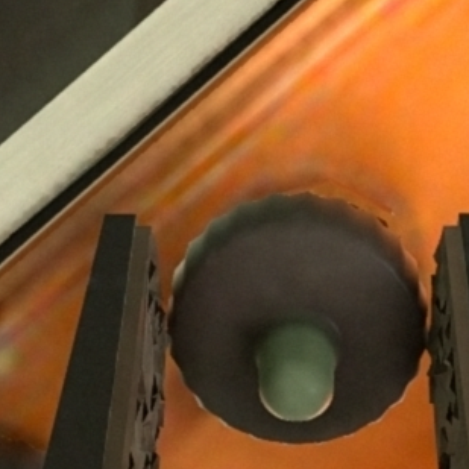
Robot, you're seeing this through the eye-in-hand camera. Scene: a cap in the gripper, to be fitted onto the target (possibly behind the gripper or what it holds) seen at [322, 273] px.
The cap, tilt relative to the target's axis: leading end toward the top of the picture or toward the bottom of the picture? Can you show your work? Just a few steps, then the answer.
Leading end at (297, 306)
20 mm back along its center line: (296, 381)
If it were straight, that would be at (296, 347)
The difference has a component of 35.2 px toward the bottom of the picture
At about 7.67 px/mm, that's 35.2 / 7.67 = 4.6 mm
Its rear end leans asin(4.6 / 20) = 13° that way, so its leading end points toward the top of the picture
Answer: up
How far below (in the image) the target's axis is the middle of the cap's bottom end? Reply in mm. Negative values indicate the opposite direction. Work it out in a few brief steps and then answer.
Leading end at (297, 306), target at (322, 273)
Gap along the axis ≈ 34.4 mm
Pushed straight on, it lands at (298, 253)
Its miss has a component of 19.9 px toward the top of the picture
Scale that way ≈ 5.82 px/mm
Offset = 19.9 / 5.82 = 3.4 mm
Answer: -3.4
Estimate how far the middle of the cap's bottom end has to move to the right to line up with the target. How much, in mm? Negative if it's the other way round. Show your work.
Leading end at (297, 306), target at (322, 273)
Gap along the axis ≈ 34.4 mm
Pushed straight on, it lands at (298, 253)
Its miss has a component of 24.6 px to the left
Scale that way ≈ 5.97 px/mm
Offset = 24.6 / 5.97 = 4.1 mm
Answer: 4.1
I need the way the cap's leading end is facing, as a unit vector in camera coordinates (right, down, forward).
[0.06, -0.40, 0.91]
